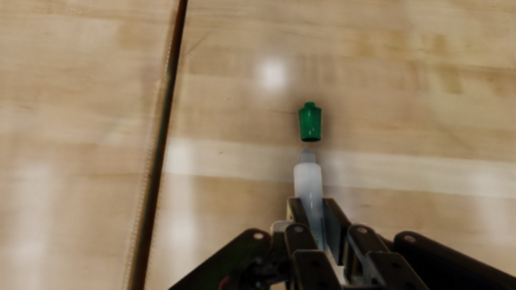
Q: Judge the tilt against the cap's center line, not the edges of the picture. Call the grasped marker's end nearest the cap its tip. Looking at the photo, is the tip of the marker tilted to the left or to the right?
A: To the left.
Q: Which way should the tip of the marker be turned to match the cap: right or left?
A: Right
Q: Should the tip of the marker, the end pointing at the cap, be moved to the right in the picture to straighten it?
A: Yes
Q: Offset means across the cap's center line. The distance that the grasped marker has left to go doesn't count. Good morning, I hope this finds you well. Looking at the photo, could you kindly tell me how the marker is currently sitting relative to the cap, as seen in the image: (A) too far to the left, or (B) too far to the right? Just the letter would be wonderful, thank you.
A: A
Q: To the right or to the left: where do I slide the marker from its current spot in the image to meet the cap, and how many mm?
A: To the right, 3.8 mm
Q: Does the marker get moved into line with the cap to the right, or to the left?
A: right
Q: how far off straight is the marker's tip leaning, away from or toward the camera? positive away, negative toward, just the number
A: +14°
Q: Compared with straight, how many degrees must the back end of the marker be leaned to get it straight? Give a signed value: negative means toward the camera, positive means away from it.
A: +14°
